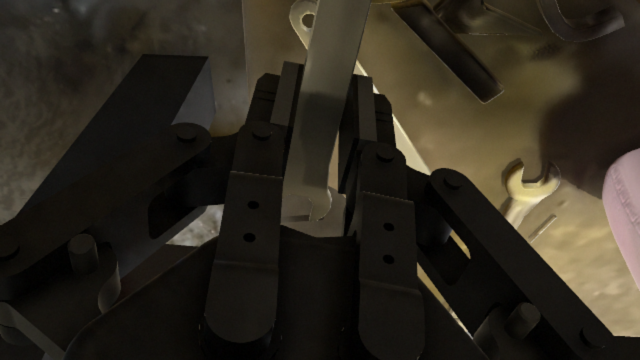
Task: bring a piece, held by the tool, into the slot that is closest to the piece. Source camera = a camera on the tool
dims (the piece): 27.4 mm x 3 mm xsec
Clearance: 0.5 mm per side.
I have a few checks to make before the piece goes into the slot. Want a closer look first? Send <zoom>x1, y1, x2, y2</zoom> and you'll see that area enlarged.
<zoom>120, 0, 440, 320</zoom>
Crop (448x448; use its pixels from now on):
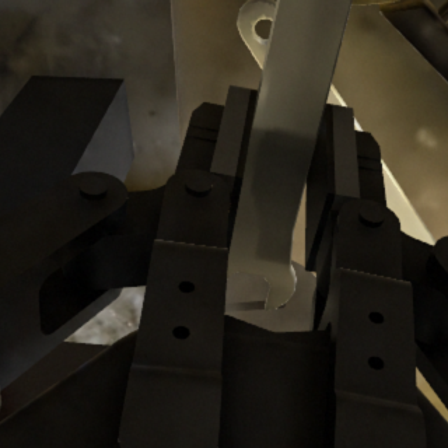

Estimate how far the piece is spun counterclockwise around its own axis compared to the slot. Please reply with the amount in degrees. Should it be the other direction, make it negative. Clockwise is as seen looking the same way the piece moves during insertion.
-1

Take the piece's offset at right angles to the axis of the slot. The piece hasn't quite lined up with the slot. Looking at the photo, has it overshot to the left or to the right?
It has overshot to the right.

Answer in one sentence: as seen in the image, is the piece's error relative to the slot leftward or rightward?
Its error is rightward.

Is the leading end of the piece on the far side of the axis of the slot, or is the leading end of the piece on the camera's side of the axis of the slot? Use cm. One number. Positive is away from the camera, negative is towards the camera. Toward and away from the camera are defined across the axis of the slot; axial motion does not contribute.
-0.53

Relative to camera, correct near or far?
Far

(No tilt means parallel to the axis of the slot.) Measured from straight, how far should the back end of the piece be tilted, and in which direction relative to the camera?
11°, away from the camera

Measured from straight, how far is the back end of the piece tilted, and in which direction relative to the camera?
11°, toward the camera

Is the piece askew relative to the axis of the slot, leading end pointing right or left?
left

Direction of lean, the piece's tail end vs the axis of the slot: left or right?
right
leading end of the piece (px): (243, 303)
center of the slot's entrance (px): (240, 306)
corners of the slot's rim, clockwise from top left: (197, 305), (285, 299), (285, 307), (196, 314)
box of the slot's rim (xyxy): [196, 299, 285, 314]
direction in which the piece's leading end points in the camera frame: [-0.18, 0.68, 0.71]
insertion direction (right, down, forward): [0.14, 0.78, 0.62]
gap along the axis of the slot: 0.56 cm
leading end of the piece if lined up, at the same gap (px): (237, 293)
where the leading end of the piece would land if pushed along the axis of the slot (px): (246, 317)
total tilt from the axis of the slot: 20 deg
